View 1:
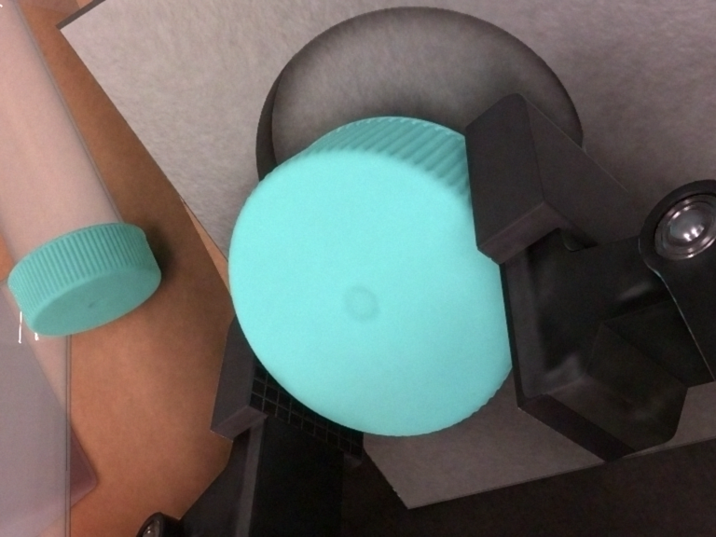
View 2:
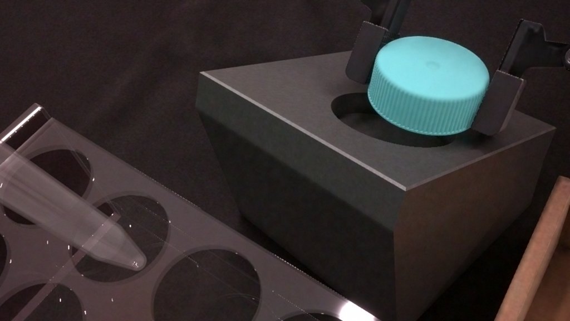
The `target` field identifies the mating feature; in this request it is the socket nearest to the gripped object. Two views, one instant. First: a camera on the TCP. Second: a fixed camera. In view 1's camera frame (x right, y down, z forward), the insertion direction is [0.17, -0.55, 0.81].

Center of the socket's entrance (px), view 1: [415, 174]
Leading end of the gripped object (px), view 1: [401, 261]
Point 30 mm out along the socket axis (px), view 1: [377, 324]
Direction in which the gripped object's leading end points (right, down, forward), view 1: [0.40, -0.37, 0.84]
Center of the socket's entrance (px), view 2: [393, 117]
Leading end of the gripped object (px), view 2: [423, 99]
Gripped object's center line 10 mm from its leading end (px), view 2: [431, 72]
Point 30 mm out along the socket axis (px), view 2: [419, 24]
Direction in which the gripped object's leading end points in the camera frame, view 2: [-0.07, 0.74, 0.67]
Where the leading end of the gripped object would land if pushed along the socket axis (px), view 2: [417, 119]
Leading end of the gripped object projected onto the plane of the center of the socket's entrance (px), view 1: [408, 231]
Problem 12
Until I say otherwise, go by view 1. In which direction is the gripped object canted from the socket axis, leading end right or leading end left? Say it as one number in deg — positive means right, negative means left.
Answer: 15
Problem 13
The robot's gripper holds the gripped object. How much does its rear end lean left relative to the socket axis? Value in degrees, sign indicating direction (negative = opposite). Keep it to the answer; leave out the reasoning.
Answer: 15
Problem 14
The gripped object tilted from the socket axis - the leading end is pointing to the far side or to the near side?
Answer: Far side
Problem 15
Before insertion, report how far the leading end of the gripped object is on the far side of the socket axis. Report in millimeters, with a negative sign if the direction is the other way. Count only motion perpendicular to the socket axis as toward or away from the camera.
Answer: 8.2
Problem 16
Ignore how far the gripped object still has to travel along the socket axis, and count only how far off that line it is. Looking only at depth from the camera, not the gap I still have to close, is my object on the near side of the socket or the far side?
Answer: It's on the far side.
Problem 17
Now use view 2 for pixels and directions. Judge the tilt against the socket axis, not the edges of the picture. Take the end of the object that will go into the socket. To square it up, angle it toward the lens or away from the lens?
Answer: Toward the lens
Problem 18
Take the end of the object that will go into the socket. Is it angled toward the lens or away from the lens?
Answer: Away from the lens
